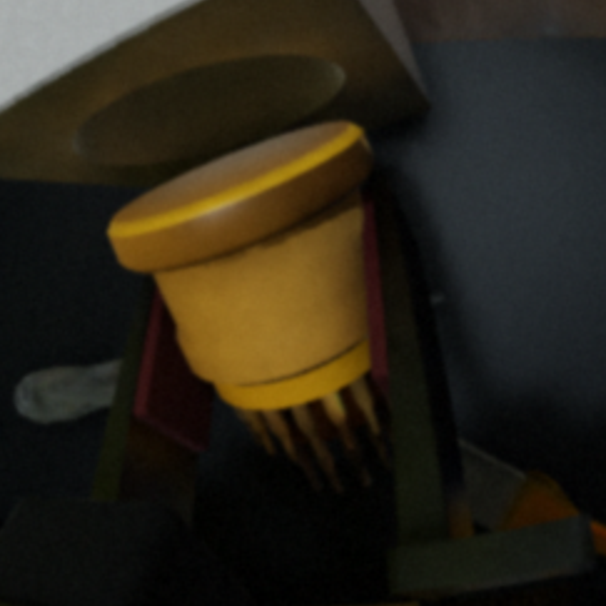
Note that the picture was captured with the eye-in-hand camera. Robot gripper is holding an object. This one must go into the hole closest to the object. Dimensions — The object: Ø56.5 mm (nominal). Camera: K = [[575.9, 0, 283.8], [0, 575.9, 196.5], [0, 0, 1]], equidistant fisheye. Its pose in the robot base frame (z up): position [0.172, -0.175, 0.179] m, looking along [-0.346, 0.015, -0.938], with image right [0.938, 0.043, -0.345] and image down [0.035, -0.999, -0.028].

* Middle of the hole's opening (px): (210,118)
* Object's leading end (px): (229,167)
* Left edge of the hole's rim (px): (78,155)
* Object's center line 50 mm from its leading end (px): (313,370)
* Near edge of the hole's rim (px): (196,67)
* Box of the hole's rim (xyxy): [72, 54, 344, 164]
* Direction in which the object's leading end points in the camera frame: [-0.36, -0.91, -0.20]
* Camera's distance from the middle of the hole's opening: 12.2 cm
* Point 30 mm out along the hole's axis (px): (248,256)
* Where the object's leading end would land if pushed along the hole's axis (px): (215,115)
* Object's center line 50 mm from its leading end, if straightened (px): (296,403)

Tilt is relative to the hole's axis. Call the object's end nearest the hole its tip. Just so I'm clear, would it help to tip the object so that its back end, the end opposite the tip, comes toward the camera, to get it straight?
Yes

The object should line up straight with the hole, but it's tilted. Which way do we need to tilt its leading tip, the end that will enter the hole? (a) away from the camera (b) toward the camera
a

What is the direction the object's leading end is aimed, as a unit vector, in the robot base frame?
[-0.30, 0.89, 0.34]

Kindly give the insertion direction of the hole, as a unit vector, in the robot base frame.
[-0.33, 0.94, 0.00]

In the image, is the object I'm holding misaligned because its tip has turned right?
No

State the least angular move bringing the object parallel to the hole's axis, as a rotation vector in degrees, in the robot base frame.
[-19, -7, 1]

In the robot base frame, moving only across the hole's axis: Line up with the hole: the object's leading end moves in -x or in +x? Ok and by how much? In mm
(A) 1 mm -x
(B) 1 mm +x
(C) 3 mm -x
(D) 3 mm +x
A
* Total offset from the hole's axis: 1 mm
